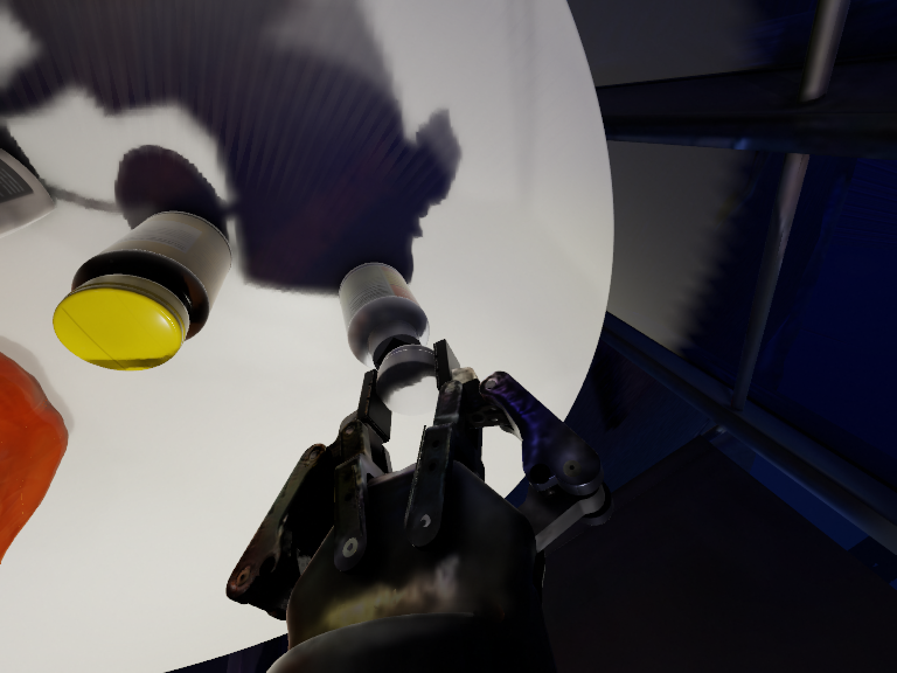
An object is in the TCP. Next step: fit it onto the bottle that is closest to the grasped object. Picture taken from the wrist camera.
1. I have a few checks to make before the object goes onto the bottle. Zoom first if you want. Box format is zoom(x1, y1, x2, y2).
zoom(350, 290, 470, 410)
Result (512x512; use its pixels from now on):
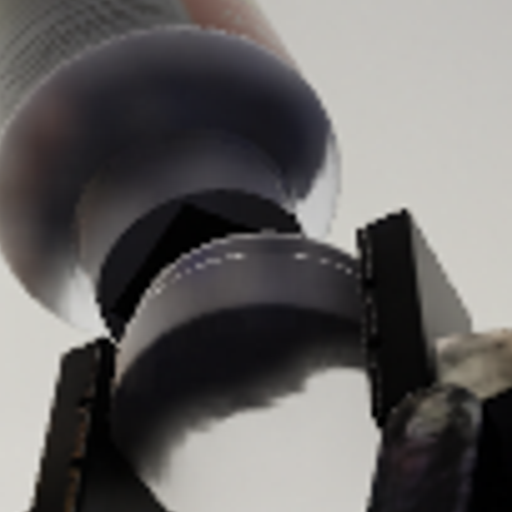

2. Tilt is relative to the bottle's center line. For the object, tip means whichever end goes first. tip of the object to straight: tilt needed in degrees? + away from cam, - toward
-4.3°

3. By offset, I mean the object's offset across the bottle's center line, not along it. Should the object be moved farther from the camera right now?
Yes

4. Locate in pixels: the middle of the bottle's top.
(207, 282)

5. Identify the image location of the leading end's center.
(269, 343)

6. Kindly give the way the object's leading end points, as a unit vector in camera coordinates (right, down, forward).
[-0.08, -0.54, 0.83]

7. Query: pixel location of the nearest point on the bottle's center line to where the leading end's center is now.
(240, 364)

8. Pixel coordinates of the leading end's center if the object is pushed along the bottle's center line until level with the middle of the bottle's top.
(234, 262)

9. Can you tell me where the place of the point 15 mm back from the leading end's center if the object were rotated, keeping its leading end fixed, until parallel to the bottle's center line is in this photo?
(300, 413)
